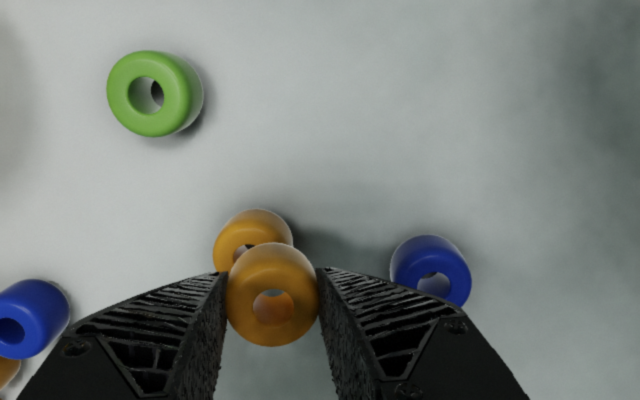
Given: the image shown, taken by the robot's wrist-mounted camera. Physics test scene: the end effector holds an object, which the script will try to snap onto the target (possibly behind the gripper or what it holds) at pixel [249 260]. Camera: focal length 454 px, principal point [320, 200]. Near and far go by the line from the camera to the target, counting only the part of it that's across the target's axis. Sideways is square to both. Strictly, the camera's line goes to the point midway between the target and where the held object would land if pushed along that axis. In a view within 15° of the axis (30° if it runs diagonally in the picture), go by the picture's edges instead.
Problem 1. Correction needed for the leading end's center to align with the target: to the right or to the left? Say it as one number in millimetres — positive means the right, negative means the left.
-9.6

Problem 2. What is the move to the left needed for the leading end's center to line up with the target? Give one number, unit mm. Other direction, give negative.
+9.6

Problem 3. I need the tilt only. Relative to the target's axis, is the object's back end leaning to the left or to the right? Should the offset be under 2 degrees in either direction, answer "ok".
Right

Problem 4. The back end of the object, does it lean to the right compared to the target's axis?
Yes

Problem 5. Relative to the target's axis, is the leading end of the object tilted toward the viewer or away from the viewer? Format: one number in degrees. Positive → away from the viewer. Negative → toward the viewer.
+5

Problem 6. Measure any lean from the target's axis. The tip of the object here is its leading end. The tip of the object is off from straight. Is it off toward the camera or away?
away
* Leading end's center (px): [272, 279]
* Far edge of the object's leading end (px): [258, 314]
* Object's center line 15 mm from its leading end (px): [273, 301]
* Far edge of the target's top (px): [237, 291]
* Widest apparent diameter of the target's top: 74 px
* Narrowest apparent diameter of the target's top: 67 px
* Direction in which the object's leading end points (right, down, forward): [-0.12, -0.26, 0.96]
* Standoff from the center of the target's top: 11.7 mm
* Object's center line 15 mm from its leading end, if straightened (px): [265, 303]
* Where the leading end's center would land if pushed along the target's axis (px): [277, 264]
